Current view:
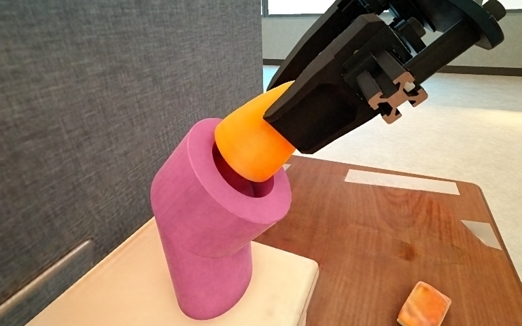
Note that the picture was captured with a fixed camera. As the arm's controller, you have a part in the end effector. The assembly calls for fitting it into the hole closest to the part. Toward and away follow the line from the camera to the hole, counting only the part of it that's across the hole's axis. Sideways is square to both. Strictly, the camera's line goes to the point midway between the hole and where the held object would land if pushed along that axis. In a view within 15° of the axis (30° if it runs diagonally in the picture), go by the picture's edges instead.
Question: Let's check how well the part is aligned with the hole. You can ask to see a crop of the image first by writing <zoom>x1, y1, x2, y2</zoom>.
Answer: <zoom>200, 70, 340, 210</zoom>
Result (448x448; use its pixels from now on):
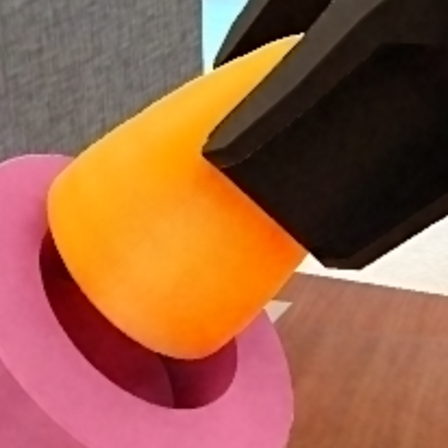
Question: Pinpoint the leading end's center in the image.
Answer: (140, 265)
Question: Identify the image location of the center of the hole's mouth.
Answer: (145, 306)
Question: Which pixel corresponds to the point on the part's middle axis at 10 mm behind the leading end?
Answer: (183, 226)
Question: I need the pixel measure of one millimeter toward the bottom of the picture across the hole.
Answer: 6.5
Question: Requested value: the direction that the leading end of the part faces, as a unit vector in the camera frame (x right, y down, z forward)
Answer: [-0.68, 0.57, 0.46]
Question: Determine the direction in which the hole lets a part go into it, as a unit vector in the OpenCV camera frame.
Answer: [-0.62, 0.58, 0.53]
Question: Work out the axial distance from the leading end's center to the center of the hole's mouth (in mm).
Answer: 3
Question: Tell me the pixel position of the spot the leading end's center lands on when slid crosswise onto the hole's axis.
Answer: (158, 293)
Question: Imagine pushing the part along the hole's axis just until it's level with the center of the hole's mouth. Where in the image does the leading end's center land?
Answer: (126, 278)
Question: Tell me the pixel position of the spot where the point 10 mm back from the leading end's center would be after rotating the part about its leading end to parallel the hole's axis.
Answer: (179, 225)
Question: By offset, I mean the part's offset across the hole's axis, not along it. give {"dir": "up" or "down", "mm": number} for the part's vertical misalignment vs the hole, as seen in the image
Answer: {"dir": "up", "mm": 5}
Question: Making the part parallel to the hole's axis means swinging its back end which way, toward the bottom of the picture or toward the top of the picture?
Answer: up
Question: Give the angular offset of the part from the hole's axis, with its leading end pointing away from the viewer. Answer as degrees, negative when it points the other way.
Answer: -4
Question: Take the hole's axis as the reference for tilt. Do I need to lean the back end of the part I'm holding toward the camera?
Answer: Yes.
